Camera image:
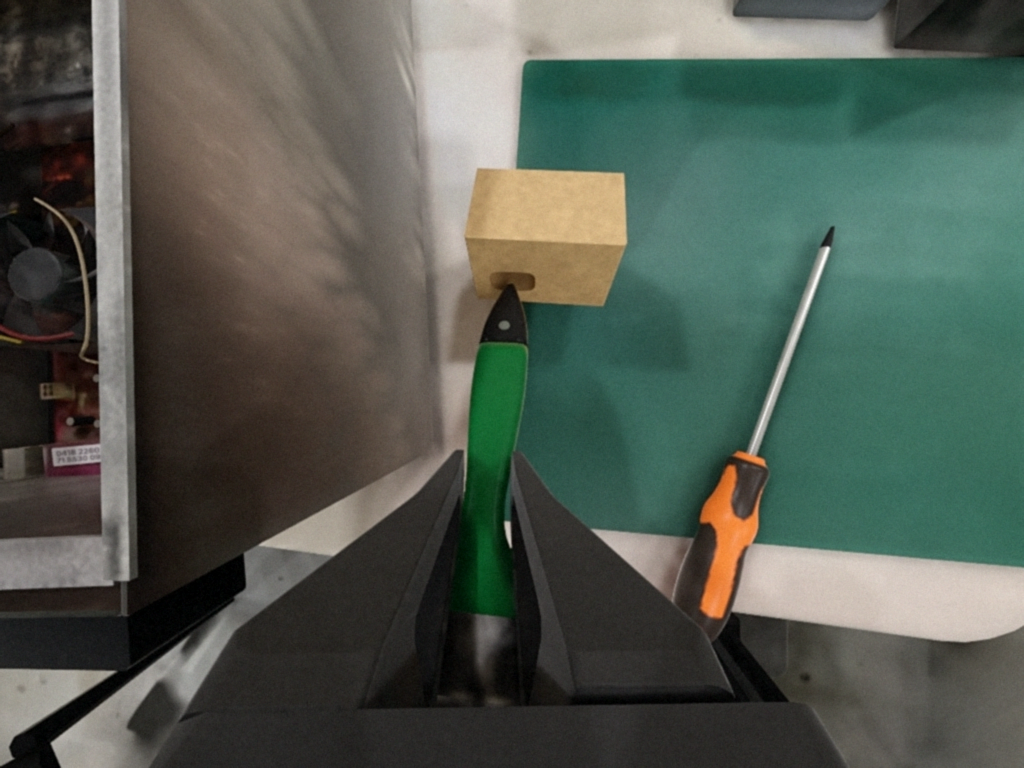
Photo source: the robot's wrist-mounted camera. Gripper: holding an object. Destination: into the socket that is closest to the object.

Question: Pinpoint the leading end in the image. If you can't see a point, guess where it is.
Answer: x=511, y=284
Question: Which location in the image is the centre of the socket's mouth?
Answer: x=512, y=281
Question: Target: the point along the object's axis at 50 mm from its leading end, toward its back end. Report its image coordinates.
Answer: x=500, y=374
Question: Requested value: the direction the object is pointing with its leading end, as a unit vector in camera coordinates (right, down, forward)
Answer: [0.09, -0.88, 0.48]
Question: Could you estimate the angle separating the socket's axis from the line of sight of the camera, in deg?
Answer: 52°
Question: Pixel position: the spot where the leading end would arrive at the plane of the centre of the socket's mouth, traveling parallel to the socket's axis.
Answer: x=511, y=282
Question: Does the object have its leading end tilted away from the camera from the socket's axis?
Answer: yes
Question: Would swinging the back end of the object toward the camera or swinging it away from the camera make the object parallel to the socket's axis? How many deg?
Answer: away, 7°
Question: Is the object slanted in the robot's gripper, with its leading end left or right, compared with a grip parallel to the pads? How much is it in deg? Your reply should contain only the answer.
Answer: right, 5°
